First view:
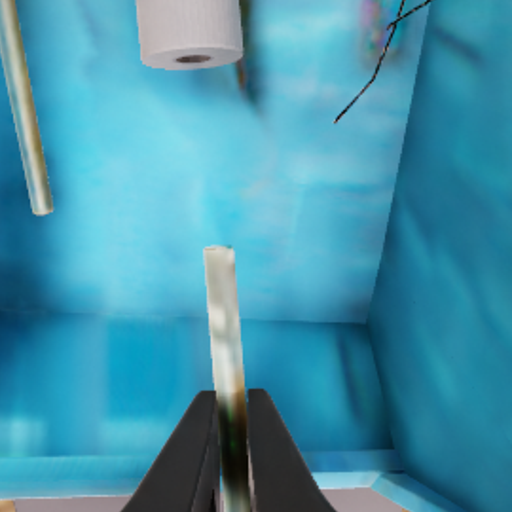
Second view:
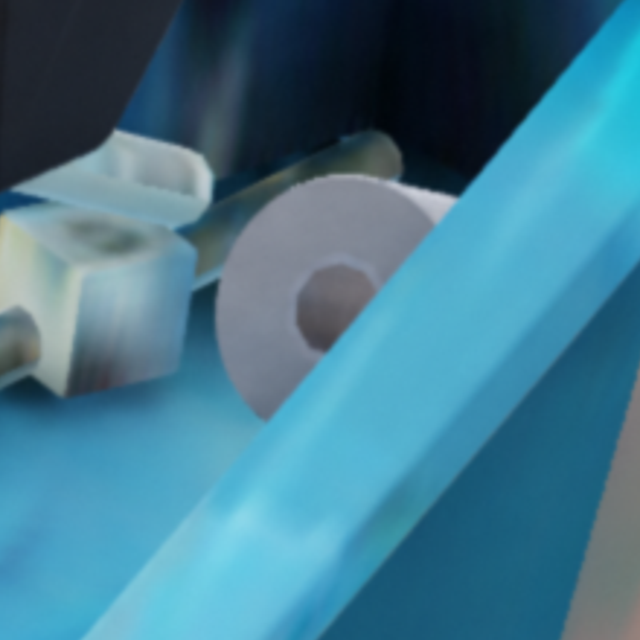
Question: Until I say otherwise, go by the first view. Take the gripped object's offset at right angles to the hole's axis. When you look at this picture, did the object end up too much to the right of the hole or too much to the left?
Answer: right

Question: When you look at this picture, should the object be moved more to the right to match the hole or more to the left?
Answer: left

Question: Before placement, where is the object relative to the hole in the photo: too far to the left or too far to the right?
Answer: It's too far to the right.

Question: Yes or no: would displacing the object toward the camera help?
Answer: No

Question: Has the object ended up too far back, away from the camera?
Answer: No
